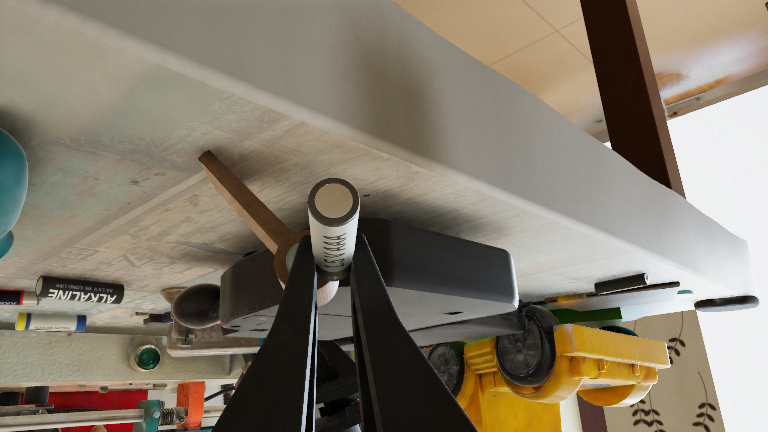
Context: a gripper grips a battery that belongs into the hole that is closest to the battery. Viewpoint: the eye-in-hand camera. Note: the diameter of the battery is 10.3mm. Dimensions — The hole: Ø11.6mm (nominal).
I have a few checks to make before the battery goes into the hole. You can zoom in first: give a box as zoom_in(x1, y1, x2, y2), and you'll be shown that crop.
zoom_in(270, 180, 460, 370)
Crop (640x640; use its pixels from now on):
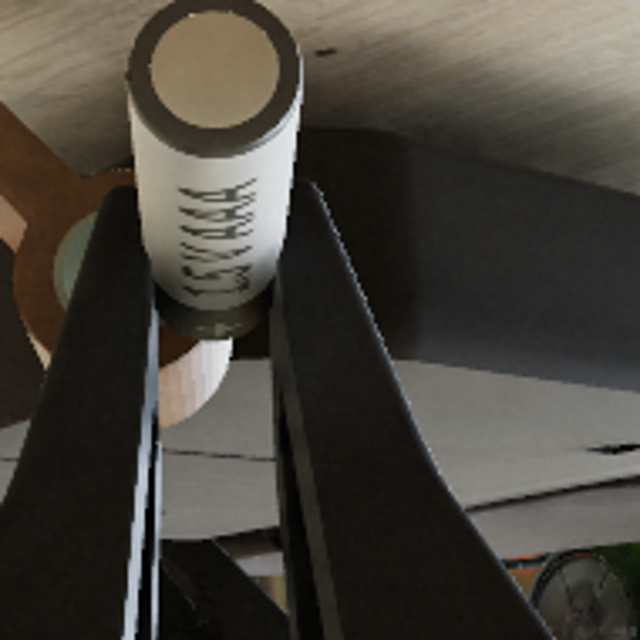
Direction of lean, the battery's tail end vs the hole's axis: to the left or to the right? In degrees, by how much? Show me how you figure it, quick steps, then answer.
Leading end at x=213, y=286
30 mm back along its center line: x=214, y=154
If it were straight, that would be at x=208, y=174
The difference has a component of 5.3 px to the right
At about 15.47 px/mm, that's 5.3 / 15.47 = 0.3 mm
Its tail end leans asin(0.3 / 30) = 1° that way, so its leading end points to the left
Final answer: 1° right
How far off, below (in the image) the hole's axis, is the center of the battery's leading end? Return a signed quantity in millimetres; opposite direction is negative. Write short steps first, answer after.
Leading end at x=213, y=286, hole at x=122, y=271
Gap along the axis ≈ 33.9 mm
Pushed straight in, it lands at x=216, y=370
Its miss has a component of 97.8 px toward the bottom of the picture
Scale that way ≈ 10.04 px/mm
Offset = 97.8 / 10.04 = 9.7 mm
Final answer: 9.7
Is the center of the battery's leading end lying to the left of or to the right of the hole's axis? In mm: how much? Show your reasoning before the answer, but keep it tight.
Leading end at x=213, y=286, hole at x=122, y=271
Gap along the axis ≈ 33.9 mm
Pushed straight in, it lands at x=216, y=370
Its miss has a component of 98.3 px to the right
Scale that way ≈ 10.29 px/mm
Offset = 98.3 / 10.29 = 9.6 mm
Final answer: 9.6 mm right
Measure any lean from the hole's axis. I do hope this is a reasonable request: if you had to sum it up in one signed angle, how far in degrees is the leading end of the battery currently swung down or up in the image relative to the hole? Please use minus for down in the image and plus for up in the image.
-3°
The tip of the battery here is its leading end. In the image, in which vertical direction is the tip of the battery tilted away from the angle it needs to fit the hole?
Down
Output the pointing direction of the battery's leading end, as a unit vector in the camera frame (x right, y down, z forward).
[-0.09, 0.37, 0.93]
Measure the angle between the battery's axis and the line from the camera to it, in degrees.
17
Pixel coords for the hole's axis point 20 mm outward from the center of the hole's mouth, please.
x=109, y=214
